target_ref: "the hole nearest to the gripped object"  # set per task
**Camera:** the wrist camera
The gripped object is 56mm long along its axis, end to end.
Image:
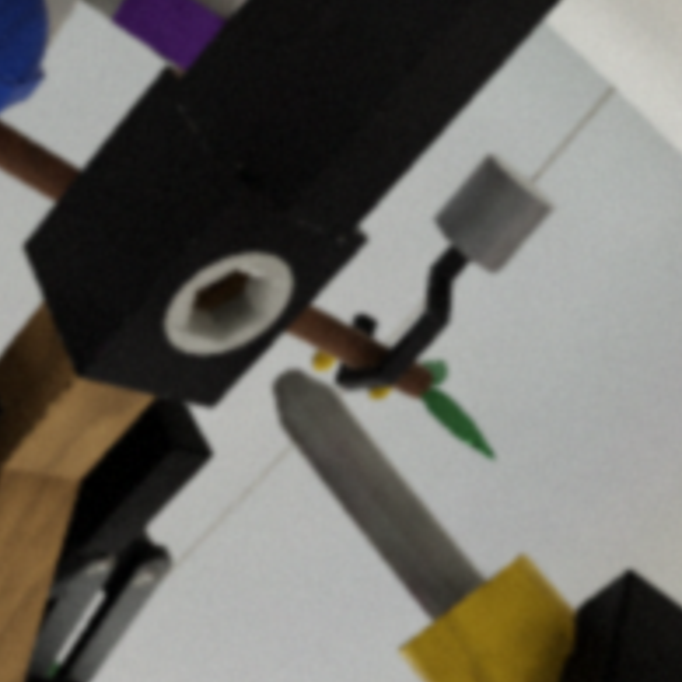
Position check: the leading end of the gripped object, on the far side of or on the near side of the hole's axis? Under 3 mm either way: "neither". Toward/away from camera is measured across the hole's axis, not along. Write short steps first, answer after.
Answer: Leading end at (283, 376), hole at (230, 305)
Gap along the axis ≈ 7.6 mm
Pushed straight in, it lands at (250, 323)
Its miss has a component of 25.4 px to the far side
Scale that way ≈ 5.77 px/mm
Offset = 25.4 / 5.77 = 4.4 mm
So: Far side
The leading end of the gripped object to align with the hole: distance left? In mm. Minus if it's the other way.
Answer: 0.8
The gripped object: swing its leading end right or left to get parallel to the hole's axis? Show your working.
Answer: Leading end at (283, 376)
30 mm back along its center line: (472, 616)
If it were straight, that would be at (446, 621)
The difference has a component of 26.2 px right
At about 11.21 px/mm, that's 26.2 / 11.21 = 2.3 mm
Its tail end leans asin(2.3 / 30) = 4° that way, so its leading end points left
So: Right
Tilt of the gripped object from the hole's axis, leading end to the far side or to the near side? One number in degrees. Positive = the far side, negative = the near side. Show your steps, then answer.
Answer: If it were straight, the gripped object would be seen about 58° from end-on
It's seen about 74° from end-on
Its tail end leans 74 - 58 = 16° to the far side, so its leading end points to the near side
So: -16
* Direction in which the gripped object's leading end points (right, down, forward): [-0.61, -0.68, 0.42]
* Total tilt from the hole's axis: 16 deg
